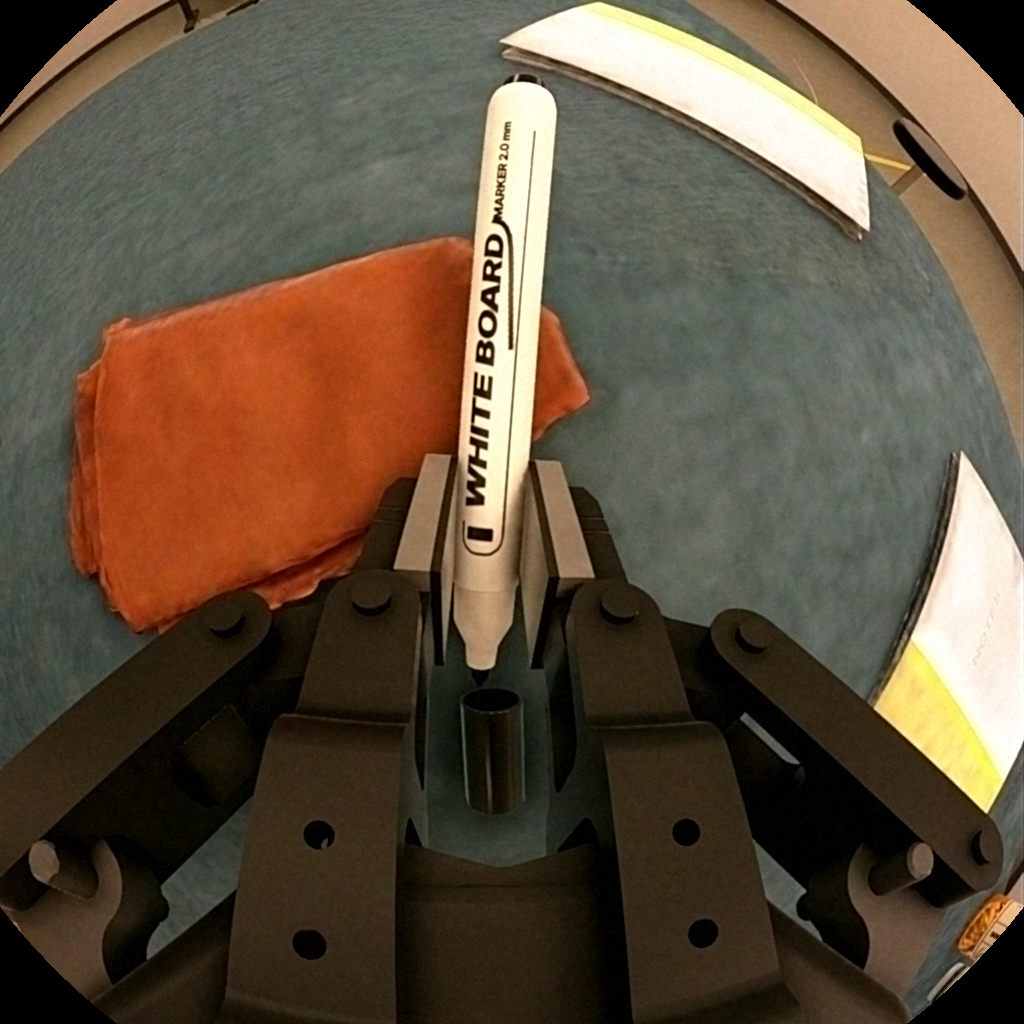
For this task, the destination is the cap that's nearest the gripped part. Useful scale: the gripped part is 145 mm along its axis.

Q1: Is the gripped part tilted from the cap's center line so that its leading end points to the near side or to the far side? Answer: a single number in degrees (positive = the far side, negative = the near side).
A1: 10
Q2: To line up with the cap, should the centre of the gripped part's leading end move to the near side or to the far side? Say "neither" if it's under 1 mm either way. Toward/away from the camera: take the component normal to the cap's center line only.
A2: far side
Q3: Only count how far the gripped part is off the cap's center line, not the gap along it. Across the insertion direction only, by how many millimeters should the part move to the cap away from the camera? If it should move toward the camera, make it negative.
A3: +2 mm
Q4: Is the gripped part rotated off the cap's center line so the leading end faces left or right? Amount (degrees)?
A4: left, 4°
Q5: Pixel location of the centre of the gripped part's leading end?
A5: [479, 684]
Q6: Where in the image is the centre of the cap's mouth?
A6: [491, 699]
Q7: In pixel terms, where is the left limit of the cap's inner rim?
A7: [464, 699]
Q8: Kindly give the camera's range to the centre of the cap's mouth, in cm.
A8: 11.1 cm
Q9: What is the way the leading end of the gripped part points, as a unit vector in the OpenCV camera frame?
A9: [-0.07, 0.98, 0.19]
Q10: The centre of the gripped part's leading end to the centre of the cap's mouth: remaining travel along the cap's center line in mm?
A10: 5 mm
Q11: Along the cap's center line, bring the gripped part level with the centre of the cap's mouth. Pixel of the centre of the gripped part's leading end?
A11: [480, 703]
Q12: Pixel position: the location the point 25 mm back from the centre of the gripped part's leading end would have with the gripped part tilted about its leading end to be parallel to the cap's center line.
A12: [476, 580]
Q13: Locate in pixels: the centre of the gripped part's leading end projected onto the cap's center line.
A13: [490, 680]
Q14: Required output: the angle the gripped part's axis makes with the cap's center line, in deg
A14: 11°
